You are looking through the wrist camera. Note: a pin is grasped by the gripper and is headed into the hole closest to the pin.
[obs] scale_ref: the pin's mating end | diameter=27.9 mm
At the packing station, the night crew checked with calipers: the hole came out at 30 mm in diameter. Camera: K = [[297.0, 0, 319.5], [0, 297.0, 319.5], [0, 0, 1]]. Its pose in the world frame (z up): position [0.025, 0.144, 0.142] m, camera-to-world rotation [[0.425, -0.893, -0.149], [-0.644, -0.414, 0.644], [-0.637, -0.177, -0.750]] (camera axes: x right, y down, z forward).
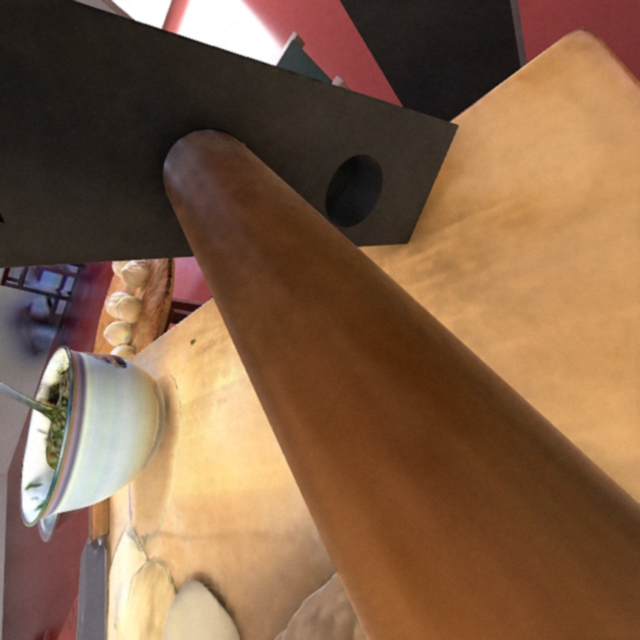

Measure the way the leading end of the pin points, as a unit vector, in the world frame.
[0.29, 0.96, -0.01]
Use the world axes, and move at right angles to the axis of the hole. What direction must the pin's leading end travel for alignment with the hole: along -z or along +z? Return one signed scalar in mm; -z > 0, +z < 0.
2.4
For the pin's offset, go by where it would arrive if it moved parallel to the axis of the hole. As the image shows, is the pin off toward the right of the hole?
No
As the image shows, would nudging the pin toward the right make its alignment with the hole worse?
No
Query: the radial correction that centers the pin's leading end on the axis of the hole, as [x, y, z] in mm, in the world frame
[-0.8, 0.2, -2.4]
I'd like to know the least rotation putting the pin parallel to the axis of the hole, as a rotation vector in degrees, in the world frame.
[1, 0, 4]
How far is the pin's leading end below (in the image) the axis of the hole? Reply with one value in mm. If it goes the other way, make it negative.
-2.1
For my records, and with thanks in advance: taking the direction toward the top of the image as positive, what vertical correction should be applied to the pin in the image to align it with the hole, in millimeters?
-2.1 mm
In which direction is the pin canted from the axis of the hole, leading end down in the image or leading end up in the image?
up
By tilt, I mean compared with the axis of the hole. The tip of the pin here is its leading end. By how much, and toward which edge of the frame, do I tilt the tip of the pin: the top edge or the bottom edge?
3° toward the bottom edge
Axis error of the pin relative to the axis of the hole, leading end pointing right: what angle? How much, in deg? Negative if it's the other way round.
3
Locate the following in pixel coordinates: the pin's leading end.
(213, 180)
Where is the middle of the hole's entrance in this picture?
(215, 183)
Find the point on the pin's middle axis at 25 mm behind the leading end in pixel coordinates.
(240, 218)
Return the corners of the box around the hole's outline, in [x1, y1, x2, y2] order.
[162, 128, 259, 229]
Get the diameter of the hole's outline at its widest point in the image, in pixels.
103
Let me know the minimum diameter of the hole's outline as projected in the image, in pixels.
95
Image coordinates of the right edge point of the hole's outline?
(259, 174)
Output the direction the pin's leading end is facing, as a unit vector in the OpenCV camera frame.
[-0.49, -0.65, 0.58]
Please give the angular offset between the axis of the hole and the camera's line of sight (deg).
24
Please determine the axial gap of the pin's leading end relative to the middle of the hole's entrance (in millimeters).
3.3
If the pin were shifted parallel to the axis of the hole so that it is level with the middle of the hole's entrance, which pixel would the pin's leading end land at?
(209, 177)
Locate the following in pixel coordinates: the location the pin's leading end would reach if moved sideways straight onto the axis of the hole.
(218, 187)
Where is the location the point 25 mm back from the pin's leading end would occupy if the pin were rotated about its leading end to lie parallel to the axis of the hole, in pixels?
(244, 212)
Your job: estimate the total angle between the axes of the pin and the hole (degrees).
4
